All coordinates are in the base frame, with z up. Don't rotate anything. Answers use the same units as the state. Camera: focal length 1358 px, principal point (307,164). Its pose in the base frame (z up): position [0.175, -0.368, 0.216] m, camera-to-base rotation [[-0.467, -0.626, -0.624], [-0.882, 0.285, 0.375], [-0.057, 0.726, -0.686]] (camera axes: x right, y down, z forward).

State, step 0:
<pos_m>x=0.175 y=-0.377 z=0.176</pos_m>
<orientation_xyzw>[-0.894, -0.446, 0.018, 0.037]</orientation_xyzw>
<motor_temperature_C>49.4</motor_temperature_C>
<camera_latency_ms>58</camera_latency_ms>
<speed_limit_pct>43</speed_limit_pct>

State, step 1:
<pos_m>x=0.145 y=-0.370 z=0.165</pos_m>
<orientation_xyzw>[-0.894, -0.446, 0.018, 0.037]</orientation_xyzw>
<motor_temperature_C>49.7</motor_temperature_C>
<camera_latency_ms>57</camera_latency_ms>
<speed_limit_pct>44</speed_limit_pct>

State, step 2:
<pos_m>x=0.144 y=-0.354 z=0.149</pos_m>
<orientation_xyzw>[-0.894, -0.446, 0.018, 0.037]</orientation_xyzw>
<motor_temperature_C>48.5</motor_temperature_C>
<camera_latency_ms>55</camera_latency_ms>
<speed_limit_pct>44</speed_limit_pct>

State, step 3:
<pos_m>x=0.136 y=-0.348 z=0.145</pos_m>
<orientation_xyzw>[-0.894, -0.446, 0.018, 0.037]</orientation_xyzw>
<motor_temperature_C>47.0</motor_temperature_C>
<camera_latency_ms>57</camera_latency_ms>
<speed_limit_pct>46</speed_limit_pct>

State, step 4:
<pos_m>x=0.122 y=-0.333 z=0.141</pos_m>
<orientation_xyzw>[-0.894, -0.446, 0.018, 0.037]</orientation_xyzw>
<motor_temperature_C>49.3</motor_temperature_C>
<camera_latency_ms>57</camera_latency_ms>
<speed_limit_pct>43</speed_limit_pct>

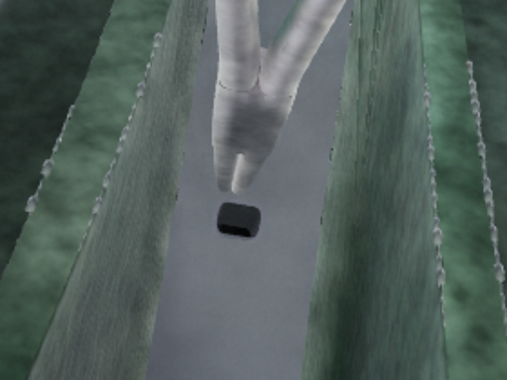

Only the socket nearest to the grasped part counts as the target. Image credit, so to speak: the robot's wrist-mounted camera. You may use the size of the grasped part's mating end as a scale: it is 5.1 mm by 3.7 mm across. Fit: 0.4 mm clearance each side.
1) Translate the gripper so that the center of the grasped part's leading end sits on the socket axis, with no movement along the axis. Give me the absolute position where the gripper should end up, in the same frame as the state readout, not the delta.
x=0.121 y=-0.336 z=0.138

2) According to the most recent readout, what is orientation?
[-0.894, -0.446, 0.018, 0.037]
